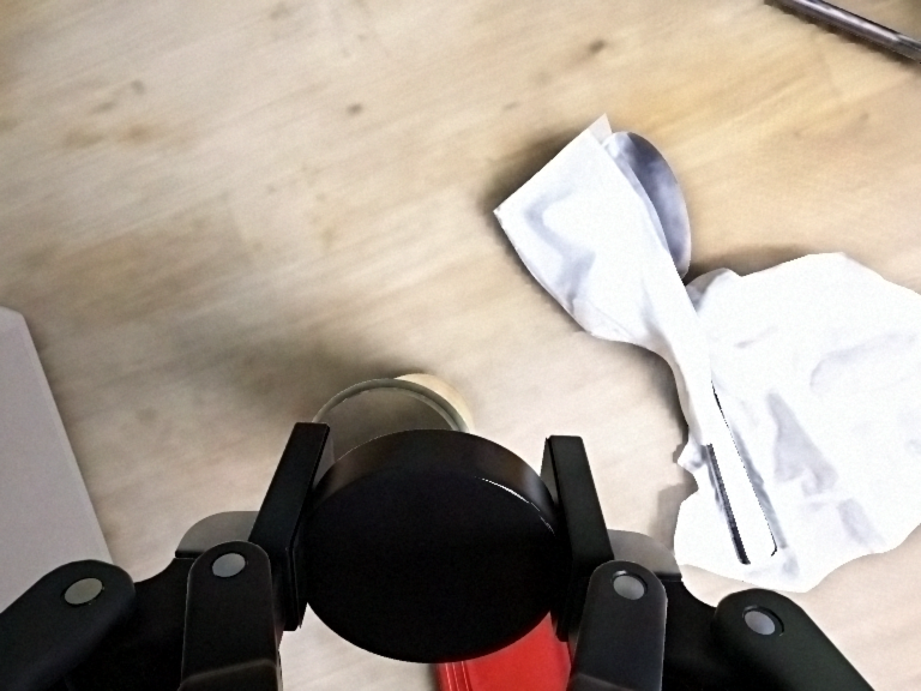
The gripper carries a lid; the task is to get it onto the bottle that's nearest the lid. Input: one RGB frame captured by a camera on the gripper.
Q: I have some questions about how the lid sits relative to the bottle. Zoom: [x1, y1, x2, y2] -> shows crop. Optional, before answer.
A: [80, 181, 590, 691]
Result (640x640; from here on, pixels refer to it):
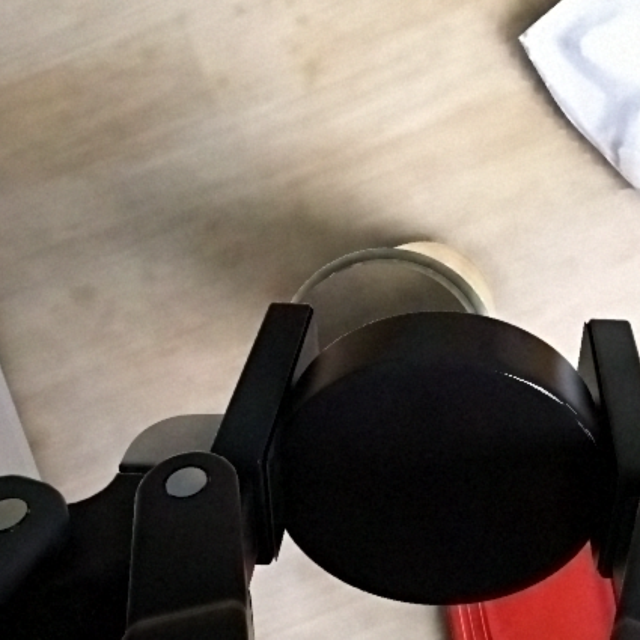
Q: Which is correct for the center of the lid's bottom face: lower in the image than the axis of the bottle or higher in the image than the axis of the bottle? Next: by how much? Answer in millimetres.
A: Lower, 3 mm
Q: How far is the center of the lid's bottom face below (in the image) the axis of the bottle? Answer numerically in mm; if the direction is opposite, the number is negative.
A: 3
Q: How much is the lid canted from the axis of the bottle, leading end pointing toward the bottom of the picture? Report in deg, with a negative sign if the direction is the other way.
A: -28
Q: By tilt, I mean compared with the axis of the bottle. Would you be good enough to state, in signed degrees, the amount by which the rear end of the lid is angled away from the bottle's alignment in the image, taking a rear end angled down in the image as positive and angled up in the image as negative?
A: +28°
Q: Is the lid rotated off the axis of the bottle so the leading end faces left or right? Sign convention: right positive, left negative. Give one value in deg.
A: -2
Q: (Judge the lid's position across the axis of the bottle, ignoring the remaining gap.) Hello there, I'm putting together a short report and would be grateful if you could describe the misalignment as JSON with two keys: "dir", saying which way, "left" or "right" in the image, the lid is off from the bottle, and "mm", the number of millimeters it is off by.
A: {"dir": "right", "mm": 16}
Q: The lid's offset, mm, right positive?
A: 16 mm
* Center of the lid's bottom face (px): [442, 439]
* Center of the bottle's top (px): [379, 369]
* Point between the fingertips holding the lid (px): [448, 349]
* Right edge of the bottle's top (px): [486, 370]
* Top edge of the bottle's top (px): [379, 262]
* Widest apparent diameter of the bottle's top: 214 px
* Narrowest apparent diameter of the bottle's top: 207 px
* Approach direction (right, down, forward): [0.03, 0.01, 1.00]
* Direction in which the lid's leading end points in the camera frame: [0.00, -0.45, 0.89]
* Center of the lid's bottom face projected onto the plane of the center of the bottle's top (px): [457, 384]
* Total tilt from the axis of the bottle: 28°
